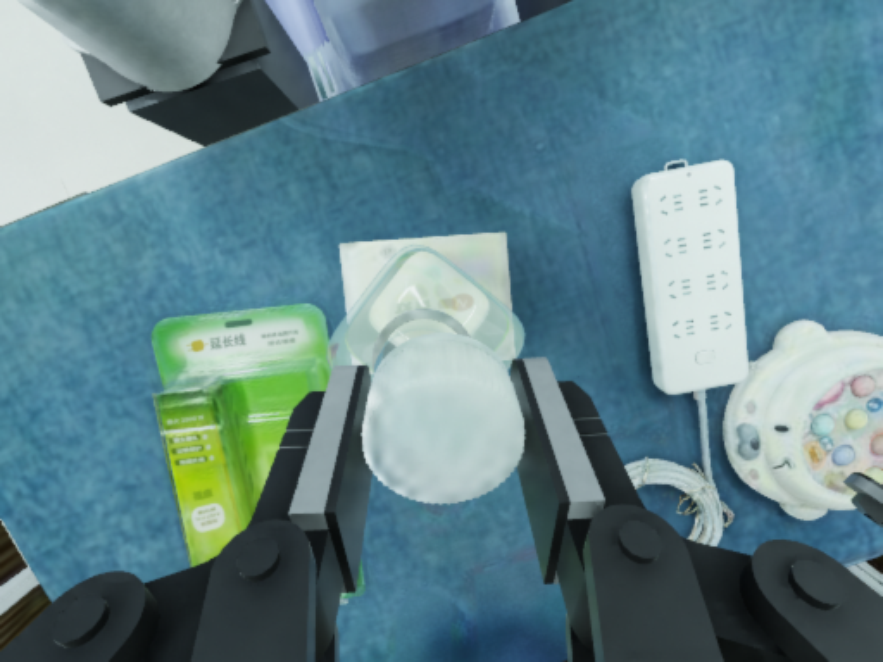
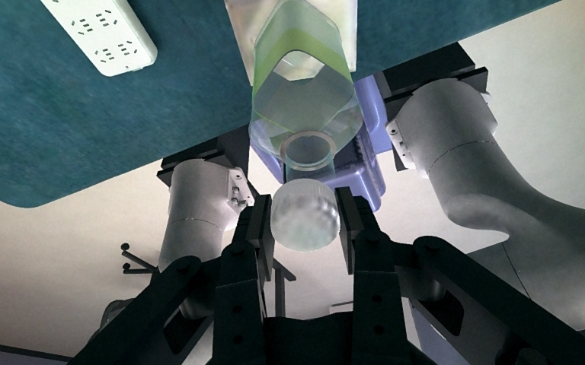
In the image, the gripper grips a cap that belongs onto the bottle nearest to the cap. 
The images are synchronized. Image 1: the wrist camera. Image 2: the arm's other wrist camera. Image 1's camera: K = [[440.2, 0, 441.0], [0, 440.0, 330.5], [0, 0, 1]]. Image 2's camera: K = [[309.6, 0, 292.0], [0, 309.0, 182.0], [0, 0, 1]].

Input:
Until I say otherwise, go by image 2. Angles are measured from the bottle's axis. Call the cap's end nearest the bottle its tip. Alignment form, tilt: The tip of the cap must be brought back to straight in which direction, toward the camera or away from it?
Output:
The tip must be brought back 16° toward the camera.
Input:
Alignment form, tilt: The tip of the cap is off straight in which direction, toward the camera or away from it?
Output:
The tip is off straight by 16° away from the camera.
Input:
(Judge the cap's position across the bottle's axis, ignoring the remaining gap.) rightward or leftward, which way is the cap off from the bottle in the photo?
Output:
leftward
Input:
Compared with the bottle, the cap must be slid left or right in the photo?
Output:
Right
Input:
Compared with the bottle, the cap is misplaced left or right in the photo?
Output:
Left
